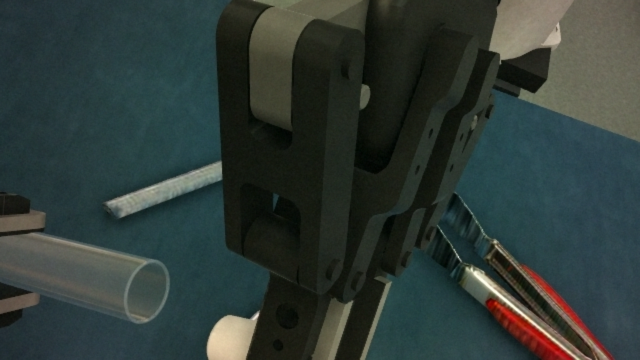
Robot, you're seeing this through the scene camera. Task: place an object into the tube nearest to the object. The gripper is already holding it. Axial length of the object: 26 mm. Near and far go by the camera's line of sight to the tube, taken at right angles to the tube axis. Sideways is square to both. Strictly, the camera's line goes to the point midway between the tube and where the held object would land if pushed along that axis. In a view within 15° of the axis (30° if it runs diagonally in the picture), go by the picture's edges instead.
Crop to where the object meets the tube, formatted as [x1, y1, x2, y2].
[70, 140, 290, 360]
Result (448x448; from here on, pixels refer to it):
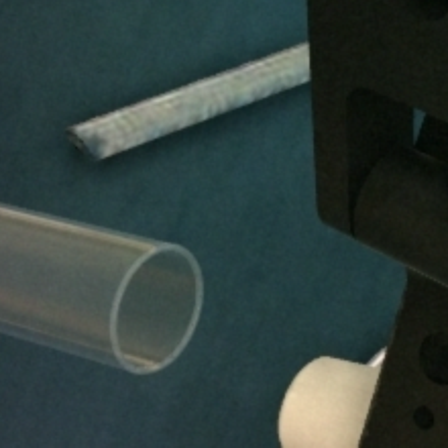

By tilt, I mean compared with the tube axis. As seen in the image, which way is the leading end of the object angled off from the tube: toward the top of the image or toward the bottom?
top

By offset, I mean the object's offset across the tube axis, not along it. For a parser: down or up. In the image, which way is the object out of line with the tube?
down

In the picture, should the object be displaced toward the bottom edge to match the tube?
No
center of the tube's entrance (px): (161, 309)
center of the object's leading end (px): (307, 404)
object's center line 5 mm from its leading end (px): (334, 415)
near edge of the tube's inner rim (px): (123, 297)
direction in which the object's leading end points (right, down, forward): [-0.88, -0.20, 0.43]
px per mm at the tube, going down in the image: 6.4
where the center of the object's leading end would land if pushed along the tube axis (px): (154, 360)
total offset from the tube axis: 8 mm
